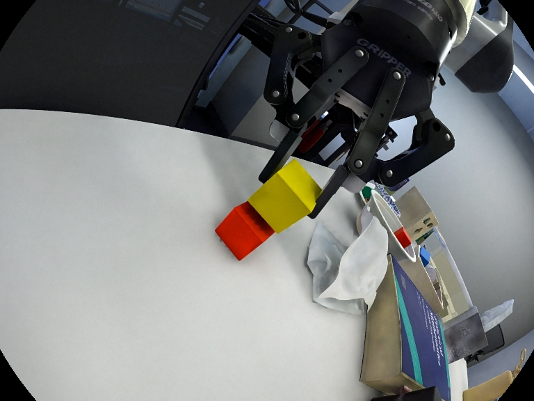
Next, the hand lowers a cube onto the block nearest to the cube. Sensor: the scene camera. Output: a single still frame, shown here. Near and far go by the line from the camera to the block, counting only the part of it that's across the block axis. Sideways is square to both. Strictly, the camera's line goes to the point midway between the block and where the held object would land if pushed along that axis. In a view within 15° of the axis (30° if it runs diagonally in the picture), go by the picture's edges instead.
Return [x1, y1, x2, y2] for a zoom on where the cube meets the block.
[240, 150, 340, 250]
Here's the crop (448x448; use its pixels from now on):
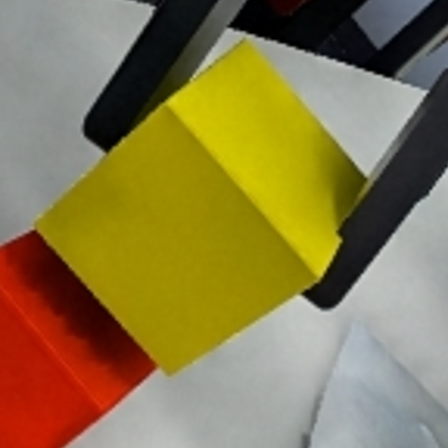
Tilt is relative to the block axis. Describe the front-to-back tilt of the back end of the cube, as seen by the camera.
Leaning toward the camera
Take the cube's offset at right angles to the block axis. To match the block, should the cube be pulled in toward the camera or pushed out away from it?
Pulled in
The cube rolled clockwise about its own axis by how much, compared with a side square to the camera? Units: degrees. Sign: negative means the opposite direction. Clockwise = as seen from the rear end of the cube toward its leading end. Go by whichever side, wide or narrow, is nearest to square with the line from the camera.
-5.6
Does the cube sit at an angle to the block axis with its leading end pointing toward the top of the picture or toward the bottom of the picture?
Up
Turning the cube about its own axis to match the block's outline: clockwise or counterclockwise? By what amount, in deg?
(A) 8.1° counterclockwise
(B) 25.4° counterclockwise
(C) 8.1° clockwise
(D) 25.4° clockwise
C
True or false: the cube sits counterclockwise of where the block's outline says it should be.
True.
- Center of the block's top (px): (90, 301)
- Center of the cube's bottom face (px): (144, 254)
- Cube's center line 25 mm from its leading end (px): (257, 165)
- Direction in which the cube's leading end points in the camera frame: [-0.61, 0.51, 0.61]
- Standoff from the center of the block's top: 11 mm
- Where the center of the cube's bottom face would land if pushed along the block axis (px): (102, 292)
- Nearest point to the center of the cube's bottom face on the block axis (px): (133, 262)
